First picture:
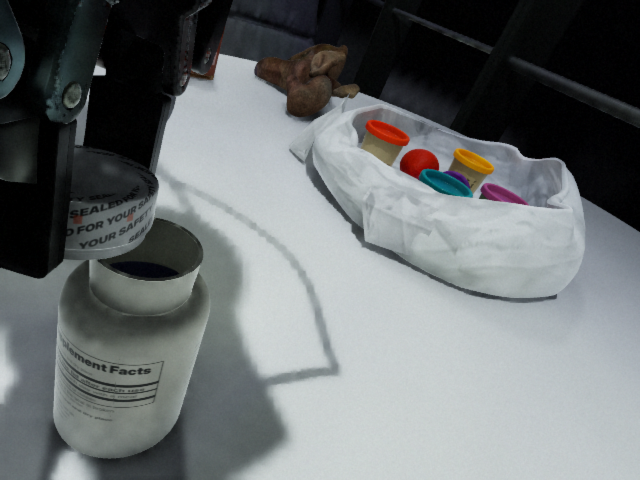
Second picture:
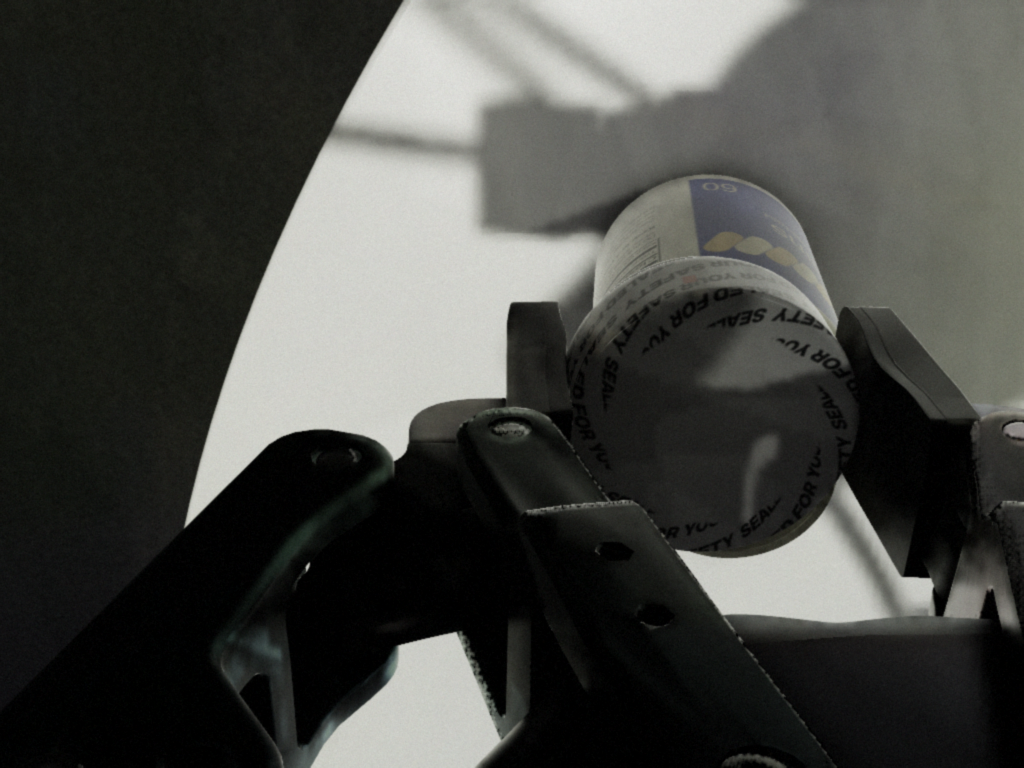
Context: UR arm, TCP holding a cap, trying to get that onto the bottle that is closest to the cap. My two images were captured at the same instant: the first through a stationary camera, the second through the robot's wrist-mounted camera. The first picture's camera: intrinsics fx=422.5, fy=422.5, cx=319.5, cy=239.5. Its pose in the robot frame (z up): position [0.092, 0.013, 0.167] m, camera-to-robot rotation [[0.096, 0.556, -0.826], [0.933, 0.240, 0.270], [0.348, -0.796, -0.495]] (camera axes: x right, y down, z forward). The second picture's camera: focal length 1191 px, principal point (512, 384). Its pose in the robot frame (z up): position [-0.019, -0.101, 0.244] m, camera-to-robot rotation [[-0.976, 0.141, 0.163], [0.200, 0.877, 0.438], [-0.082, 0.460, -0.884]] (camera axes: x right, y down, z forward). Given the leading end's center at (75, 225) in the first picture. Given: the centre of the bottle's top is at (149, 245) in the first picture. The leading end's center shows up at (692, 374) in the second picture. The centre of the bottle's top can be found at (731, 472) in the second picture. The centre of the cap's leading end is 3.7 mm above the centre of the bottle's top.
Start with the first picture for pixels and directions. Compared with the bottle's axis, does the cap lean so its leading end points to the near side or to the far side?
Near side
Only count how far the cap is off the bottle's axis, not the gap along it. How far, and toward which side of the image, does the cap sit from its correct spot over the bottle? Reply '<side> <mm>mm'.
left 20.3mm
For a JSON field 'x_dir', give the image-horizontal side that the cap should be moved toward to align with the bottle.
right
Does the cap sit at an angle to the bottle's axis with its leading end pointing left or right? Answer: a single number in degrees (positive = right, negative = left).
0
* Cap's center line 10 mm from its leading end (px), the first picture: (78, 194)
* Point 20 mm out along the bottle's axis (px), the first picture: (160, 189)
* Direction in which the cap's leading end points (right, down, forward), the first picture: [-0.32, 0.86, 0.41]
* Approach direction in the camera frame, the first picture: [-0.35, 0.80, 0.50]
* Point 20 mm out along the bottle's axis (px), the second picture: (742, 546)
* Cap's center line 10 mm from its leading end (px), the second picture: (704, 404)
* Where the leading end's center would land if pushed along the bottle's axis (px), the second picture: (691, 363)
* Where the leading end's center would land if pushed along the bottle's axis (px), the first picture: (75, 235)
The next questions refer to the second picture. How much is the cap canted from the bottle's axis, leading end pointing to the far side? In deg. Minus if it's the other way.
1
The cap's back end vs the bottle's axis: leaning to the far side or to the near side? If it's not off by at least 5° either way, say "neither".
neither
